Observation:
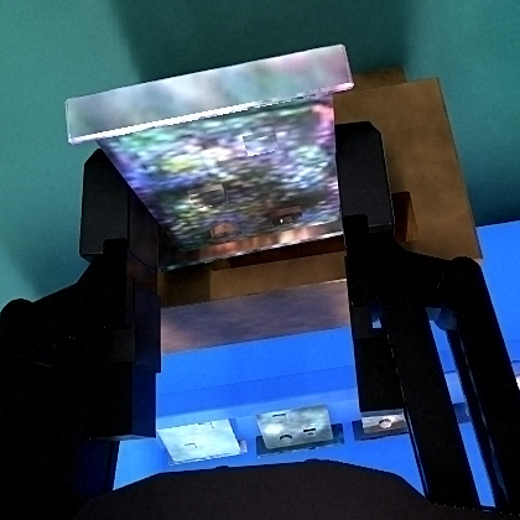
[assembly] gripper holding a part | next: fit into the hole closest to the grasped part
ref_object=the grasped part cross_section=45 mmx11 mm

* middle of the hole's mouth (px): x=311, y=230
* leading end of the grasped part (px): x=259, y=227
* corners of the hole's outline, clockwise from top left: x=207, y=222, x=409, y=190, x=419, y=239, x=211, y=271
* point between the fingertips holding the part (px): x=239, y=154
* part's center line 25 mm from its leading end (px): x=244, y=187
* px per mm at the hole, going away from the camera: 4.2
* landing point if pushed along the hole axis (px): x=263, y=236
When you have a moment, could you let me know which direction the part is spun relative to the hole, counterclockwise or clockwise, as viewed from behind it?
Counterclockwise
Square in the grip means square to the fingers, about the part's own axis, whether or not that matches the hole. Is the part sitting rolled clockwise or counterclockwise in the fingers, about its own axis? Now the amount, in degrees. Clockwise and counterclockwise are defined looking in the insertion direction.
counterclockwise, 7 degrees
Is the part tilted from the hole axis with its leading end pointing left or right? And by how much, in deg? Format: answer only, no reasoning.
0 degrees
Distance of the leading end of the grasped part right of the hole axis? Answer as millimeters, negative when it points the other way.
-11
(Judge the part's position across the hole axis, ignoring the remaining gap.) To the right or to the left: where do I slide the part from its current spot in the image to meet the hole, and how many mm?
To the right, 11 mm
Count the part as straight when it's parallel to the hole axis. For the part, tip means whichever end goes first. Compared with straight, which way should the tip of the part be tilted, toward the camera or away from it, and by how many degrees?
Toward the camera, 4°
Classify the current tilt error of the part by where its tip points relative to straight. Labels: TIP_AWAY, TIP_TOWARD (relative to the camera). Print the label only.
TIP_AWAY
